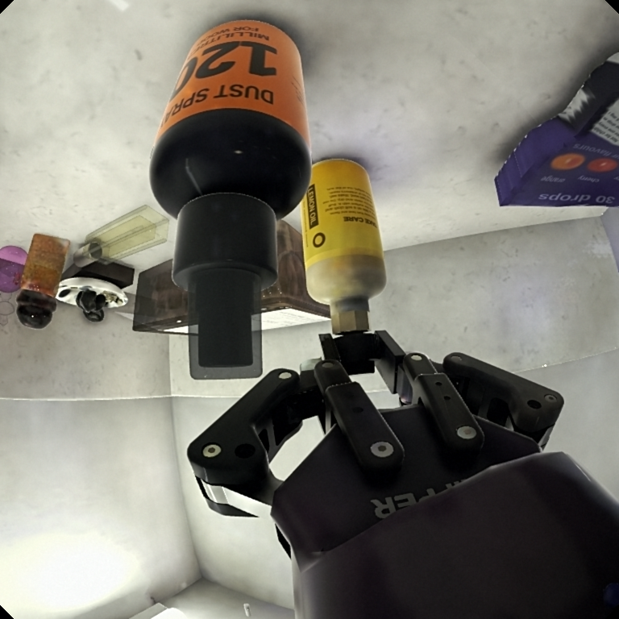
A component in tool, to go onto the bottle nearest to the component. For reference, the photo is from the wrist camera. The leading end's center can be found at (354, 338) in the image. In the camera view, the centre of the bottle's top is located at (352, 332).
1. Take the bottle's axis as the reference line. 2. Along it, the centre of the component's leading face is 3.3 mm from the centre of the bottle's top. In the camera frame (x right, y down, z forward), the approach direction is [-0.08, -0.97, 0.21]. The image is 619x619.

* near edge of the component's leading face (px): (353, 333)
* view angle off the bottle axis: 83°
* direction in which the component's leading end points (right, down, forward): [-0.08, -0.95, 0.29]
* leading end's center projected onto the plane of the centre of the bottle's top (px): (353, 332)
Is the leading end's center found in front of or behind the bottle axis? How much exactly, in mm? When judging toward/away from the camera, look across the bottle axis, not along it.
Can't tell exactly from this view: somewhere between 3 mm in front and 16 mm behind. A closer look or another angle would help.
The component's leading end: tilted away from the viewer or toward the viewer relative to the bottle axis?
away
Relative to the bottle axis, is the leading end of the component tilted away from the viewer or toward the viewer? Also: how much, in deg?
away, 5°
